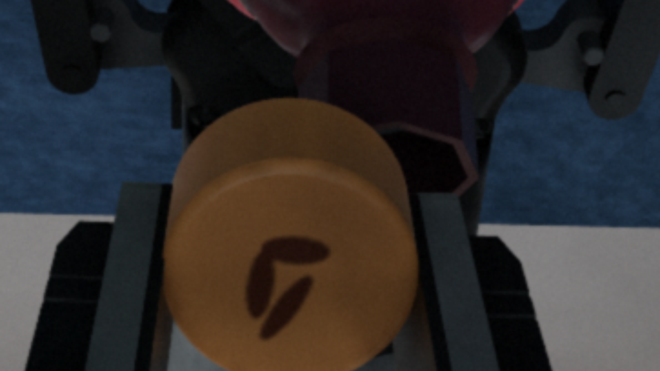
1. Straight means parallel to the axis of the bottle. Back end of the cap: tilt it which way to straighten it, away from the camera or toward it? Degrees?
Away from the camera, 30.4°
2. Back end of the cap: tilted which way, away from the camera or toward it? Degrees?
Toward the camera, 30.4°
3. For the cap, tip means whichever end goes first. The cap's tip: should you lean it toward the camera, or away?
toward
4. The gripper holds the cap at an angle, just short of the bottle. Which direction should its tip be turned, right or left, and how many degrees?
Right, 2.5 degrees
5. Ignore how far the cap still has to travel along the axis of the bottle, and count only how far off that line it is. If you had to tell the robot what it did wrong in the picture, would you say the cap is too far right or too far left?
I'd say it's too far left.
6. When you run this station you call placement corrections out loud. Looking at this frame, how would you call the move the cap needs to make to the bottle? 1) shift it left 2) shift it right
2
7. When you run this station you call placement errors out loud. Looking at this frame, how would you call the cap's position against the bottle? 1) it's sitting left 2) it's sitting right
1
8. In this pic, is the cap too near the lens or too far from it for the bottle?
Too near
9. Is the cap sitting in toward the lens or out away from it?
in
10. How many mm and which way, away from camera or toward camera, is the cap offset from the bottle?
8.8 mm toward the camera.
